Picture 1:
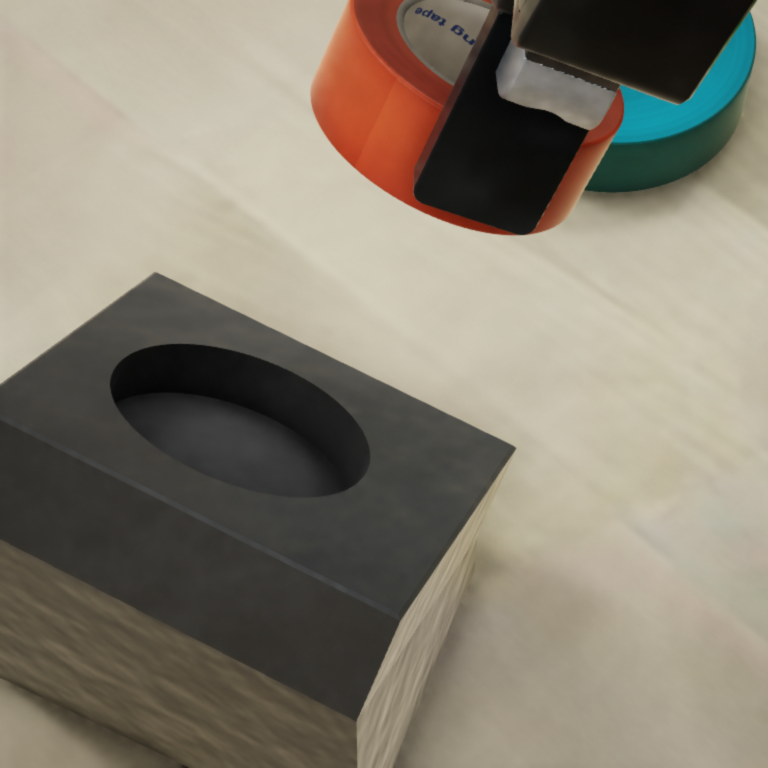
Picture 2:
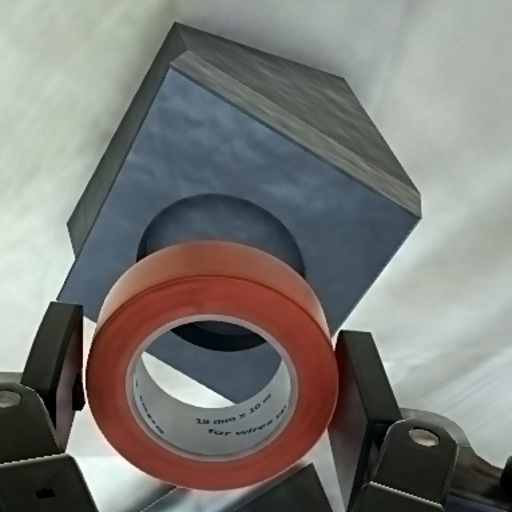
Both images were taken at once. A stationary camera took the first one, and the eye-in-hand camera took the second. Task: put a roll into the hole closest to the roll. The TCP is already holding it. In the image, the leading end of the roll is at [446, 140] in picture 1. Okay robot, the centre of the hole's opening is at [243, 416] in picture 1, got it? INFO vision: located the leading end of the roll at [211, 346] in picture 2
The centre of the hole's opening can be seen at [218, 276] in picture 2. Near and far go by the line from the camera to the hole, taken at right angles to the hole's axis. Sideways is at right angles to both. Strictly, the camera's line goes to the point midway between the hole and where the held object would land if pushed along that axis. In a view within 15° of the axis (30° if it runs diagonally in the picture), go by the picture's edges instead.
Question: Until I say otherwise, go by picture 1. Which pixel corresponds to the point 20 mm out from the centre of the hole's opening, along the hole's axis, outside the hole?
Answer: [275, 330]

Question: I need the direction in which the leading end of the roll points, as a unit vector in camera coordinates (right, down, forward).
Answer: [-0.38, 0.72, 0.58]

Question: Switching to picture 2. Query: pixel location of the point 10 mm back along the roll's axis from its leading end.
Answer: [211, 367]

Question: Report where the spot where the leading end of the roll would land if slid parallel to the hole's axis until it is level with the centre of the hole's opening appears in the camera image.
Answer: [258, 237]

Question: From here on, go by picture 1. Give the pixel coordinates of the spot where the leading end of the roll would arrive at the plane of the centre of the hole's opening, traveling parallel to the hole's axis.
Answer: [316, 464]

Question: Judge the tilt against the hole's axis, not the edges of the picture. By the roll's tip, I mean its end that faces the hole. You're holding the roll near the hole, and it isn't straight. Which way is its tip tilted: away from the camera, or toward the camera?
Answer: away

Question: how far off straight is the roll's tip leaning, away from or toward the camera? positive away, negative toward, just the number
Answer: +11°

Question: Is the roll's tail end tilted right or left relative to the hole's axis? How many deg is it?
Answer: 4 degrees right

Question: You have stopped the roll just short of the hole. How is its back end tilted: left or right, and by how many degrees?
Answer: Right, 4°

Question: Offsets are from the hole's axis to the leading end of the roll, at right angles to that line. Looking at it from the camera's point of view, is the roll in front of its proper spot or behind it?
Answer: front

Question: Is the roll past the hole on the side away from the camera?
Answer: No

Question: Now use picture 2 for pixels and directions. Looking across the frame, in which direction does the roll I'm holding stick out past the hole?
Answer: To the right.

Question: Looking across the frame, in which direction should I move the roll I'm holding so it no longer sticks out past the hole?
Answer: To the left.

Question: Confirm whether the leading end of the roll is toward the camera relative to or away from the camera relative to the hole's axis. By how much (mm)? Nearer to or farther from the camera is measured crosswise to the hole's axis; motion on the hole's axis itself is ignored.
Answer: 17 mm toward

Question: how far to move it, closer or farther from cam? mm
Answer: farther, 17 mm
